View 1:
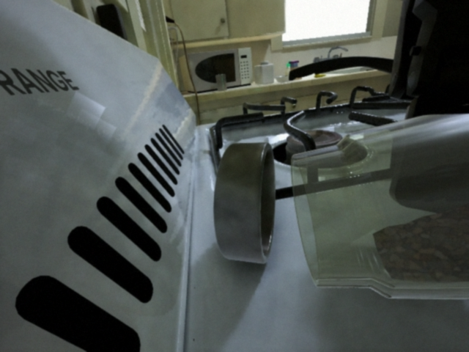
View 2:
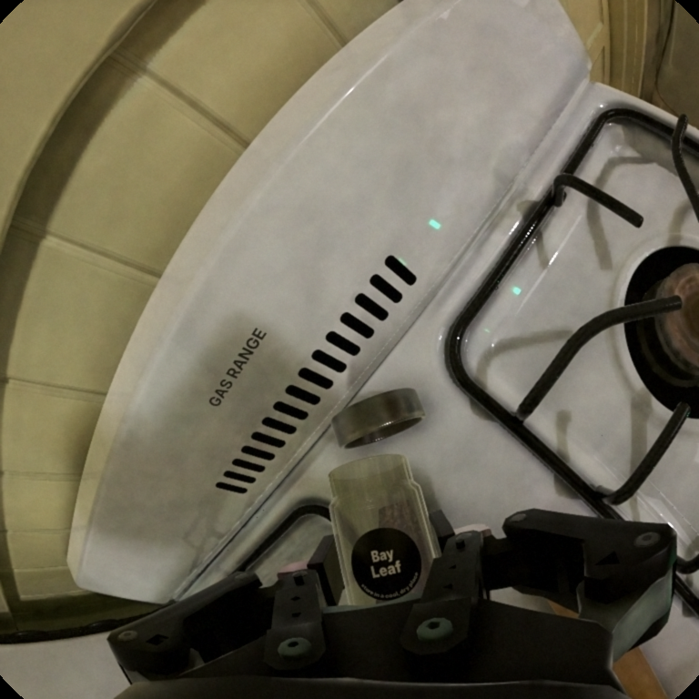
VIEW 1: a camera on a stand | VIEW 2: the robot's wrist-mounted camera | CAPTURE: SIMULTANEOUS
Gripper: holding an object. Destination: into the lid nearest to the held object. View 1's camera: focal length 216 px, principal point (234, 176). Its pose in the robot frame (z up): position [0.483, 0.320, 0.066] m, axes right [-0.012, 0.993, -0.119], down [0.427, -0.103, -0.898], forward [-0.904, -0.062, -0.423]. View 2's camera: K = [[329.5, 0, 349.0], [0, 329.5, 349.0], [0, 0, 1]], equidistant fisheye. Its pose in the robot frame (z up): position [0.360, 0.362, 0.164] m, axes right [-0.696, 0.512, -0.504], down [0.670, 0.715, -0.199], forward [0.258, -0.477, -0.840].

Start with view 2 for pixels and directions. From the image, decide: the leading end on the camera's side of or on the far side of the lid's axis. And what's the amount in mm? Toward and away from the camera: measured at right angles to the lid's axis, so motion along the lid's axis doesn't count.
far side, 2.5 mm
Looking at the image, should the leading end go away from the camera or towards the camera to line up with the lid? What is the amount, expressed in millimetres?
towards, 2.5 mm
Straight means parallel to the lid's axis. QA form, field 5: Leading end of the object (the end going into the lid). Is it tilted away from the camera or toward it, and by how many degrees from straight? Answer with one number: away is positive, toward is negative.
12°
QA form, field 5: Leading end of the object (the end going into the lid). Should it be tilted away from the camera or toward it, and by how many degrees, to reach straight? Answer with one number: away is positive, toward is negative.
-12°
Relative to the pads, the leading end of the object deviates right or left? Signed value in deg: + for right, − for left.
-1
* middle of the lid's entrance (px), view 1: (269, 201)
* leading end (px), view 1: (305, 216)
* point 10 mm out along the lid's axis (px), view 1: (297, 202)
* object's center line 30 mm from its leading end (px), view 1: (429, 201)
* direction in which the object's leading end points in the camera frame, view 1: [-0.91, 0.20, 0.37]
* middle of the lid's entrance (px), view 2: (383, 433)
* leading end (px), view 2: (367, 468)
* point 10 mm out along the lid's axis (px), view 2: (391, 453)
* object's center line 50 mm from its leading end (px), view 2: (392, 571)
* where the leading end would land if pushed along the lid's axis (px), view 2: (358, 443)
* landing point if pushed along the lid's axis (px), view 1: (264, 214)
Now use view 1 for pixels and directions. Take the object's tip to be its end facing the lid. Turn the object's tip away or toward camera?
toward
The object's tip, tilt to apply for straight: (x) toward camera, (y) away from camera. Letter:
x
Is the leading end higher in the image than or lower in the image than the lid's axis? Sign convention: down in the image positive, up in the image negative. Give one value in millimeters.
4.4
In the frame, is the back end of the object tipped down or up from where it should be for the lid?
up
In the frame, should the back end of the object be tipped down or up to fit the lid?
down
